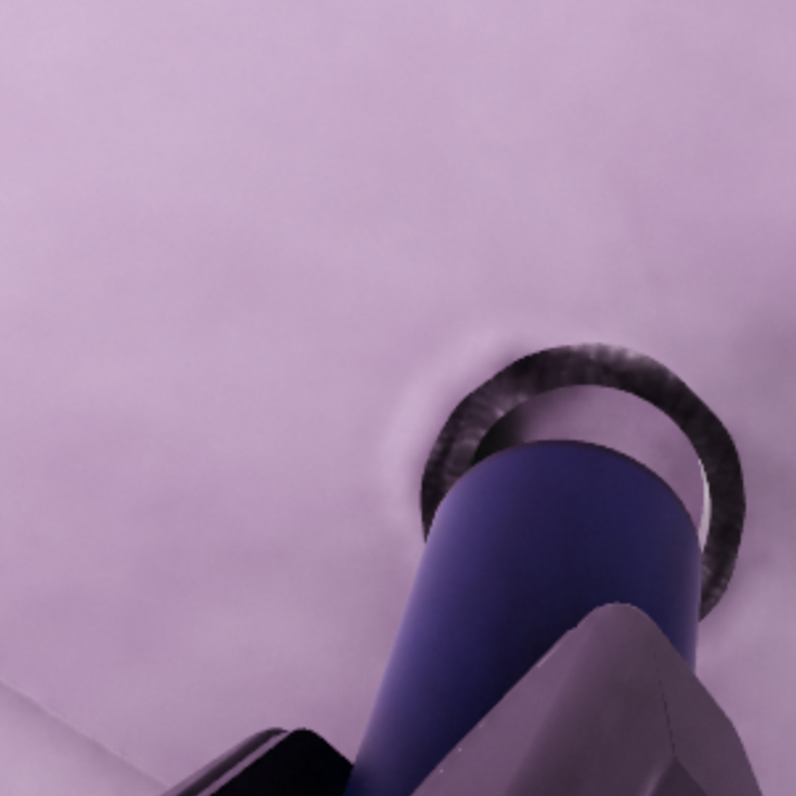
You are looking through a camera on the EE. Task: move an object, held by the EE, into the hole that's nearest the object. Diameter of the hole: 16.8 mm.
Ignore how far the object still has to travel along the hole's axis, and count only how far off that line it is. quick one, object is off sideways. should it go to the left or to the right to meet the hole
to the right

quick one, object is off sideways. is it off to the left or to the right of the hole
to the left

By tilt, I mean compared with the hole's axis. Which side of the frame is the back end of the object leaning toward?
Left

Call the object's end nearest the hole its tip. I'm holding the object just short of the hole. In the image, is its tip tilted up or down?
Up

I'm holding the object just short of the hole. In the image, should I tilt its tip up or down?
Down
